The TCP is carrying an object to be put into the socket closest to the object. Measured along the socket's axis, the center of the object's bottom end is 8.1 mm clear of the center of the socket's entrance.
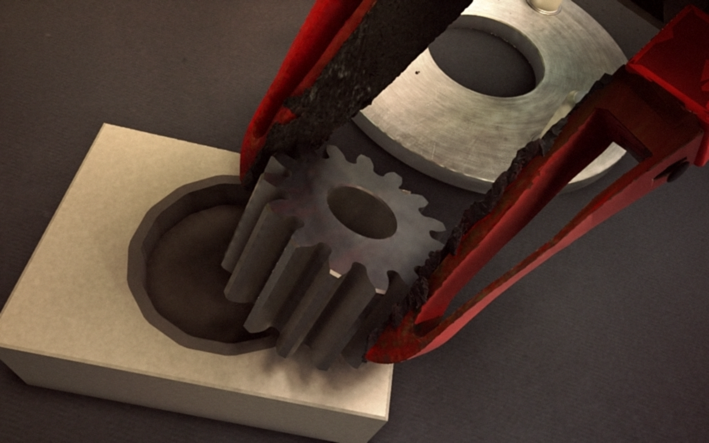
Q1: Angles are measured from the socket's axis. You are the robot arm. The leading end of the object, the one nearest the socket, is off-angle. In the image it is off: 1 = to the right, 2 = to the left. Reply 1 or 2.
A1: 2
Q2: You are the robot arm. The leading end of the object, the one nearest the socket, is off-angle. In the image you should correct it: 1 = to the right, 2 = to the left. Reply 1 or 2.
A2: 1
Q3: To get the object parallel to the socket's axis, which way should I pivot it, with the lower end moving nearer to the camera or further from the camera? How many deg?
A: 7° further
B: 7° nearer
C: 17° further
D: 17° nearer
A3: C
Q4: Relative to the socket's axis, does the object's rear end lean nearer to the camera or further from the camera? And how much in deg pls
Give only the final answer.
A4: Further, 17°
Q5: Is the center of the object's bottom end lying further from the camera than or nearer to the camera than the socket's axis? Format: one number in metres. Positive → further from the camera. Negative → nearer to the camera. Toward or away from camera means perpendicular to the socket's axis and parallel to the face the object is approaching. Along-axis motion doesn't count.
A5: -0.0107
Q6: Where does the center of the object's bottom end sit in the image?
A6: [312, 289]
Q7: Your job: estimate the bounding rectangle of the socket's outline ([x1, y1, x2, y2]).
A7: [140, 184, 324, 343]
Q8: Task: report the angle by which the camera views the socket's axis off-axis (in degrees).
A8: 29°
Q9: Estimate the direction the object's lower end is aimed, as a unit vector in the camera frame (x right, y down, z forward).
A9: [-0.44, 0.70, 0.57]
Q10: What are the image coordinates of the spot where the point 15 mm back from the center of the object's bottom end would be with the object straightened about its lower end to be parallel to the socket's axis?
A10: [321, 257]
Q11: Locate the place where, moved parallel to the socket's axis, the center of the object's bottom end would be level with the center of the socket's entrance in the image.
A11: [308, 304]
